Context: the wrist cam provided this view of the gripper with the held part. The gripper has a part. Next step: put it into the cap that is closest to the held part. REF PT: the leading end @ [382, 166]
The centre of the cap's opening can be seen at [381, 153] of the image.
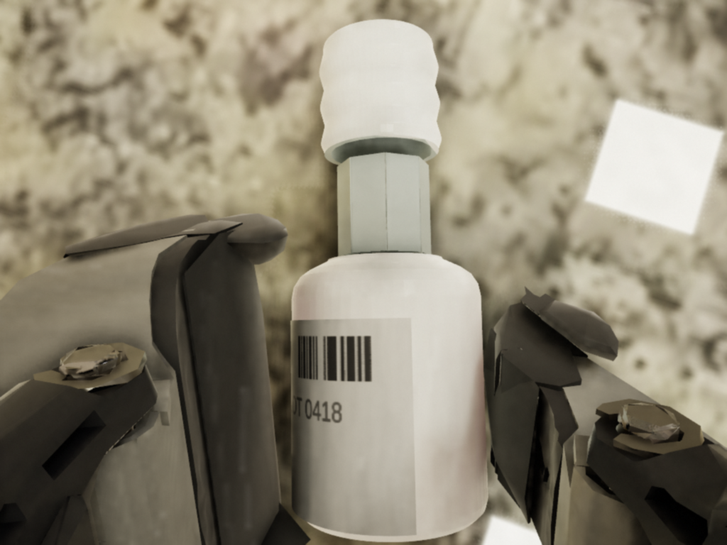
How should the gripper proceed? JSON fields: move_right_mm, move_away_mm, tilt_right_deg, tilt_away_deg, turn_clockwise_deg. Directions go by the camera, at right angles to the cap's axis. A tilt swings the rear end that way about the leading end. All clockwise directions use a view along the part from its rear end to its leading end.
{"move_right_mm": -0.2, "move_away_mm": -1.8, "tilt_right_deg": 1, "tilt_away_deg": 0, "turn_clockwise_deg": 0}
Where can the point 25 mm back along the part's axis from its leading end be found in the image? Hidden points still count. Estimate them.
[385, 307]
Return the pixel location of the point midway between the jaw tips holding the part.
[385, 348]
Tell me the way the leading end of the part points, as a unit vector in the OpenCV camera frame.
[-0.02, -1.00, 0.09]
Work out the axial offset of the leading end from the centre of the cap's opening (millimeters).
2
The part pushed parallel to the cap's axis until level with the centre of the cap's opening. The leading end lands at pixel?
[382, 156]
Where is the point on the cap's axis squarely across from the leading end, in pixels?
[381, 163]
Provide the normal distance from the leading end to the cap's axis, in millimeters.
2
